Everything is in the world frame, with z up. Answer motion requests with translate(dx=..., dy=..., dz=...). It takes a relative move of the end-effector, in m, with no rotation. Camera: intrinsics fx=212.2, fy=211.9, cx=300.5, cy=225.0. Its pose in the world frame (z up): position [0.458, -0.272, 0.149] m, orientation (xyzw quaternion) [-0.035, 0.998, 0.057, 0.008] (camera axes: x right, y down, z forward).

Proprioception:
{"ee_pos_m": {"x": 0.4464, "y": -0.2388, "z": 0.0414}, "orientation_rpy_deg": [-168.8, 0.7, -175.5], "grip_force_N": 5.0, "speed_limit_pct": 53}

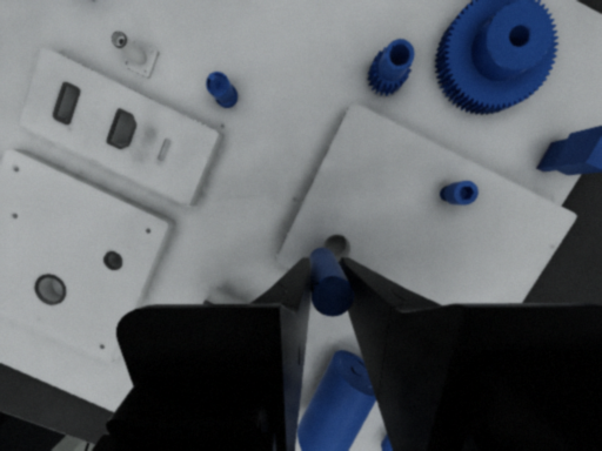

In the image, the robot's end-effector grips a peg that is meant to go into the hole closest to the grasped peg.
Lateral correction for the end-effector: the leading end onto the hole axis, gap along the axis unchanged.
translate(dx=-0.0087, dy=-0.0074, dz=0.0000)
